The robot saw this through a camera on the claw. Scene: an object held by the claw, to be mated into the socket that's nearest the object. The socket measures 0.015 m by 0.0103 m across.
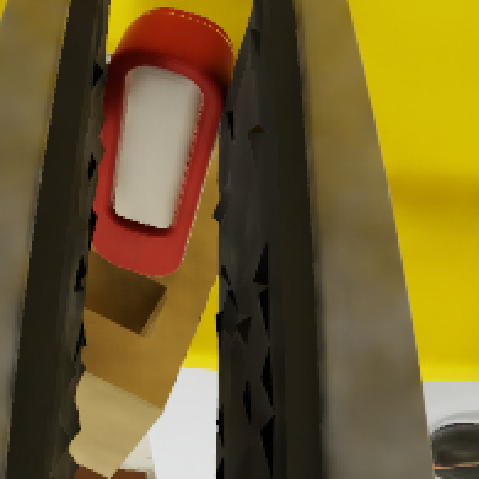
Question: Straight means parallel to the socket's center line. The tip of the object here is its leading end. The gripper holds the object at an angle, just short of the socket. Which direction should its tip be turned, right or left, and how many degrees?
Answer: Left, 9 degrees

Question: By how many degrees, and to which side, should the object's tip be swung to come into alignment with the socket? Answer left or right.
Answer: 9 degrees, left

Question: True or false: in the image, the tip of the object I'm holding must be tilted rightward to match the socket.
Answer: False

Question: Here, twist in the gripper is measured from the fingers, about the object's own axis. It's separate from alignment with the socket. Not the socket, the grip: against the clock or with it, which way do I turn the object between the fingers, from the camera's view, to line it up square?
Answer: against

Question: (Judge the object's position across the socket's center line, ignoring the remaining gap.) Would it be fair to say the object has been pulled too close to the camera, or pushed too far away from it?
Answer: pulled

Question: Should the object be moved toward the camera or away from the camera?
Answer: away from the camera

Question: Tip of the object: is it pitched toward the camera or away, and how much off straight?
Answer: Away, 8°

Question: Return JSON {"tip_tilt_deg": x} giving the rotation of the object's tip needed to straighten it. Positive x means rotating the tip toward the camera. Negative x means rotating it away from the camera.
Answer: {"tip_tilt_deg": 8}

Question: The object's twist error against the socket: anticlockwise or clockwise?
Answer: The twist error is anticlockwise.

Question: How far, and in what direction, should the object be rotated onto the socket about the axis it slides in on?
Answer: 6 degrees clockwise
